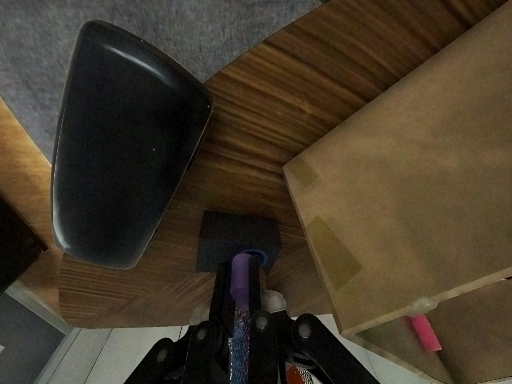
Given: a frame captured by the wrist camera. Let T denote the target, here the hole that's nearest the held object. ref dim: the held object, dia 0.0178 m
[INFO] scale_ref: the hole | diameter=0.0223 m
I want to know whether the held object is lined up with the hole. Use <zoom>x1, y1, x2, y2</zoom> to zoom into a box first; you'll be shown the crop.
<zoom>170, 210, 290, 330</zoom>
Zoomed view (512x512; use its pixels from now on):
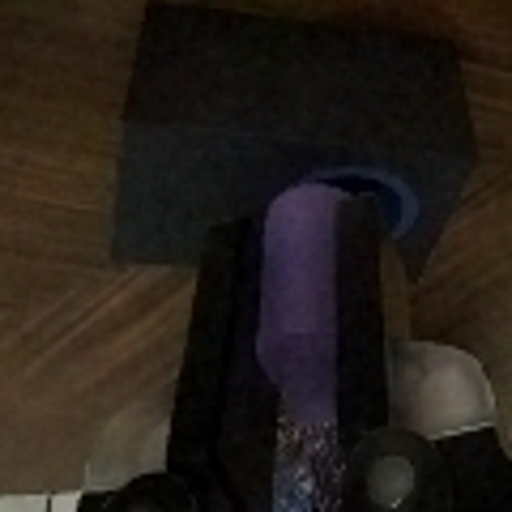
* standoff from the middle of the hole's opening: 8.6 mm
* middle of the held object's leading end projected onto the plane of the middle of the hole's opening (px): [314, 173]
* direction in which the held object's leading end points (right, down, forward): [-0.04, -0.54, 0.84]
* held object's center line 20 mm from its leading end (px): [314, 324]
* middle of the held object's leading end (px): [315, 214]
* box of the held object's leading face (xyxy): [267, 182, 363, 244]
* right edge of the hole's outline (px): [403, 209]
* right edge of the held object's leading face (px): [363, 212]

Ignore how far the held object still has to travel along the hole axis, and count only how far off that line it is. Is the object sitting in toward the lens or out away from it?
in
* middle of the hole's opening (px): [345, 213]
